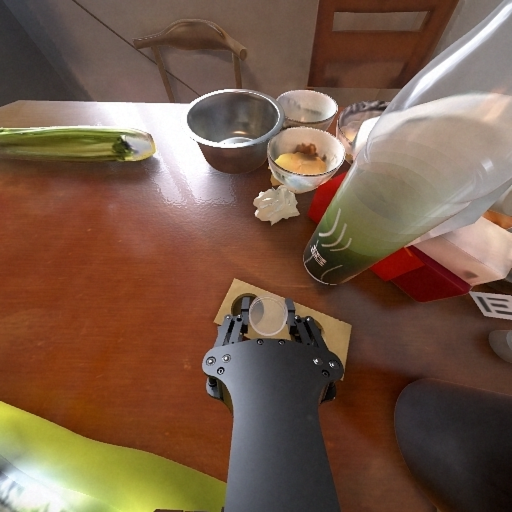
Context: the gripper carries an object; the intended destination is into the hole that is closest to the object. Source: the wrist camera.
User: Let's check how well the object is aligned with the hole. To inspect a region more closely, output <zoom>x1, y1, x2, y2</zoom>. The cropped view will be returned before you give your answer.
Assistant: <zoom>210, 250, 330, 370</zoom>
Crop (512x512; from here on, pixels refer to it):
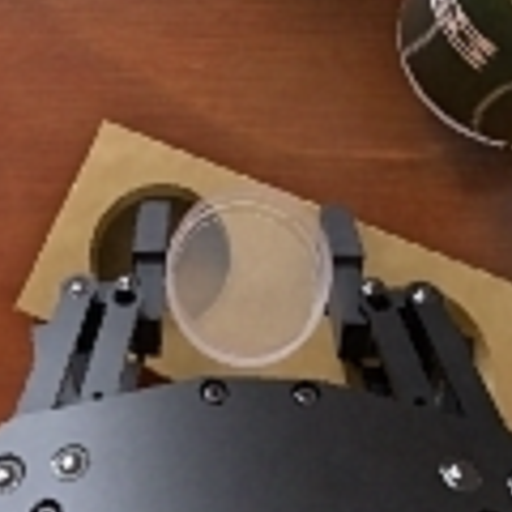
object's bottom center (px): (243, 284)
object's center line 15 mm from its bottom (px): (248, 271)
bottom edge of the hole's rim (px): (158, 330)
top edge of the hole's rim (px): (161, 183)
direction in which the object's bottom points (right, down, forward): [-0.01, 0.51, 0.86]
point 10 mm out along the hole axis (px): (158, 248)
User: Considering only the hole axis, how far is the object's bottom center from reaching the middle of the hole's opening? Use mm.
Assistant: Unclear from nearly end-on: roughly 14 to 35 mm. A side view would settle it.
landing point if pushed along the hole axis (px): (239, 292)
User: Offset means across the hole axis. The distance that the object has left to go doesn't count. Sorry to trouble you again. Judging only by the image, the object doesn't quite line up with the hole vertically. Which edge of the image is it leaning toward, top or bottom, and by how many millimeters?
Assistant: Bottom, 9.7 mm
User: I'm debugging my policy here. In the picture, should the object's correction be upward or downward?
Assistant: Upward
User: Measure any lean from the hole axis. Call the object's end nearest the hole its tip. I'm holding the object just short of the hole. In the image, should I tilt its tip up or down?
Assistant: Up
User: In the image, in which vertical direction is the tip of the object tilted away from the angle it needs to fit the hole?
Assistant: Down
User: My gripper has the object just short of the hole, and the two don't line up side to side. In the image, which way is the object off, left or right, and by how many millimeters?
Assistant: Right, 21.1 mm
